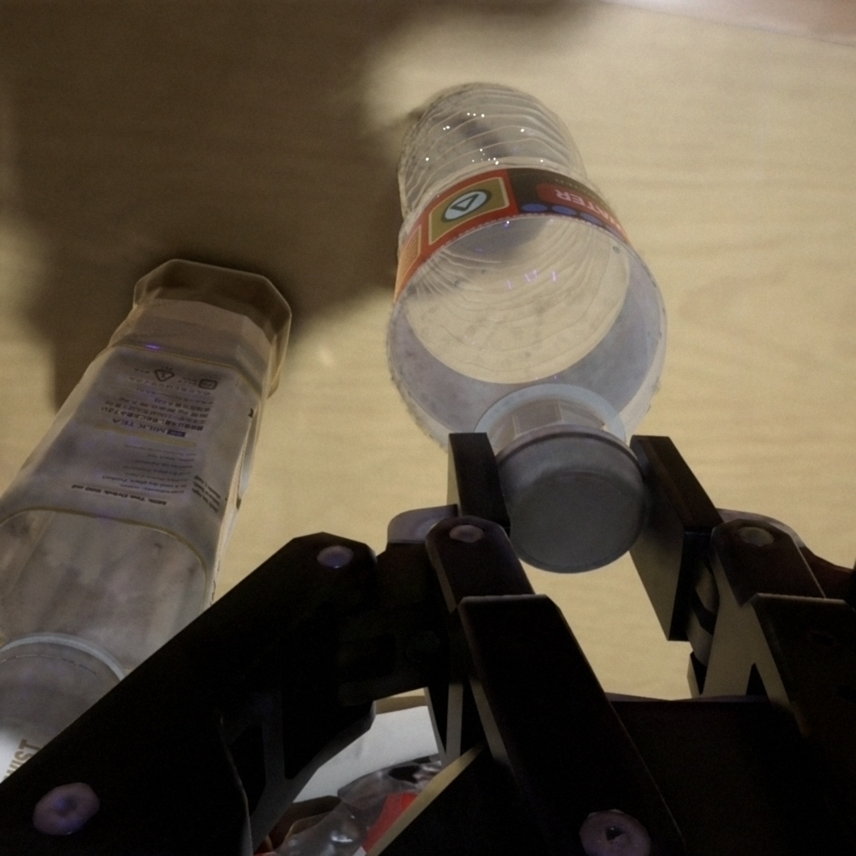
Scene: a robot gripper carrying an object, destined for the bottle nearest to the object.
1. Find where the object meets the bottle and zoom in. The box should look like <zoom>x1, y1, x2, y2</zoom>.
<zoom>440, 390, 700, 650</zoom>
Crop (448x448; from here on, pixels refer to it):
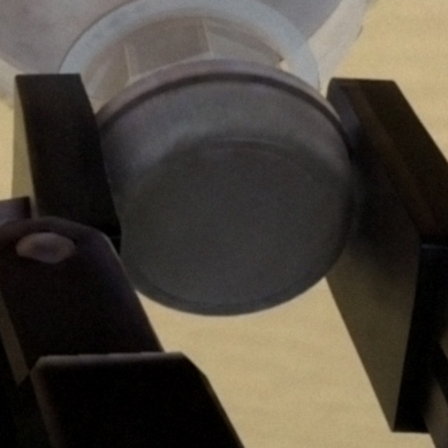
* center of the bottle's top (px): [200, 142]
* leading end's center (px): [209, 166]
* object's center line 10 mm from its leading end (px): [223, 222]
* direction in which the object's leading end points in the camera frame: [-0.01, -0.52, 0.85]
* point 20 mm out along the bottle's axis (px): [226, 257]
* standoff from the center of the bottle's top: 7.5 mm
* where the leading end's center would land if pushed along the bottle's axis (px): [199, 126]
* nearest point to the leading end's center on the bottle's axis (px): [209, 182]
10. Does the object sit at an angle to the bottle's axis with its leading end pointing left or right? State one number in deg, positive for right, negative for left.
-1
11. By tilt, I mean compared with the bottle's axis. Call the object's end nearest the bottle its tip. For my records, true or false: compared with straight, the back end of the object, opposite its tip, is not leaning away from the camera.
True
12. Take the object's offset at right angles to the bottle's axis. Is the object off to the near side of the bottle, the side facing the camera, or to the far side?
near
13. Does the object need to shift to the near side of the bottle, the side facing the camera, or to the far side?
far
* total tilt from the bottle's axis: 2°
